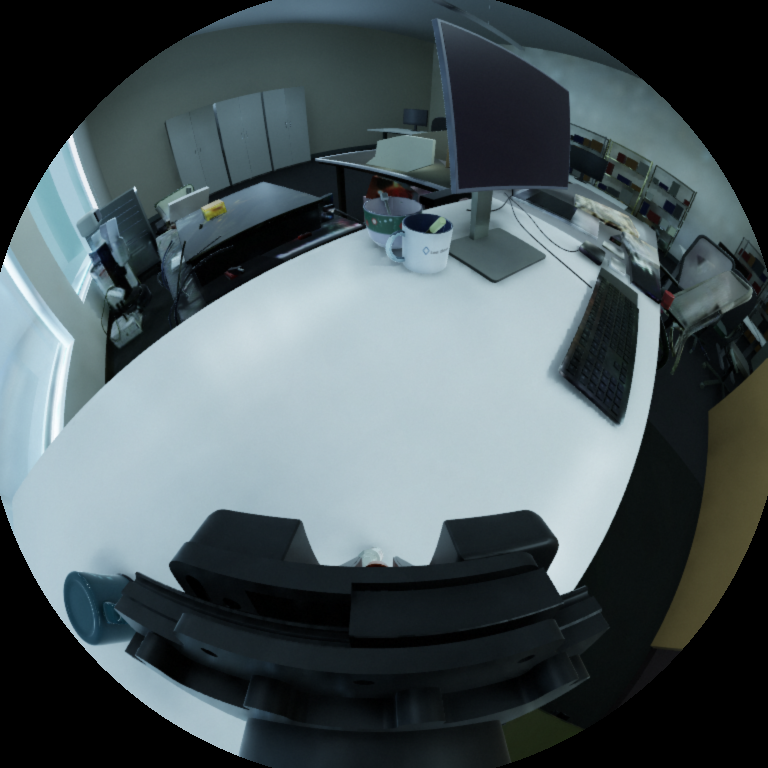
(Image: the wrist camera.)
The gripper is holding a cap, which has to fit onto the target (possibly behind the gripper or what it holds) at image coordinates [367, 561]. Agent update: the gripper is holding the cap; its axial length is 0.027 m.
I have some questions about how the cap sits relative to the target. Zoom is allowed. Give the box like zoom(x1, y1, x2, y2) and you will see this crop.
zoom(330, 520, 430, 620)
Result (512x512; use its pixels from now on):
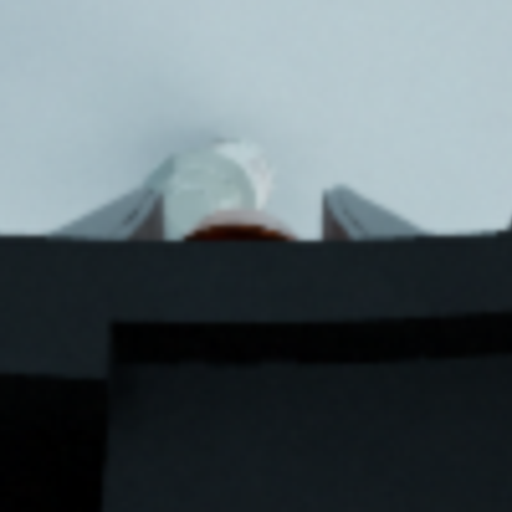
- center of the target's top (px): (190, 211)
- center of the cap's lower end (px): (243, 265)
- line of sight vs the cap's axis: 14°
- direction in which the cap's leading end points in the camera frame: [0.04, 0.43, 0.90]
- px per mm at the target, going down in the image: 7.0
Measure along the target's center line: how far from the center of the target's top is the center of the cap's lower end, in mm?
Unclear from nearly end-on: probably 23 to 44 mm. A look from the side would settle it.
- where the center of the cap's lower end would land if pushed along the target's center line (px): (246, 244)
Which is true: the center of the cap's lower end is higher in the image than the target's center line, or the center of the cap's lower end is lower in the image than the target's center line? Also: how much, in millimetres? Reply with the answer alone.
lower, 5 mm
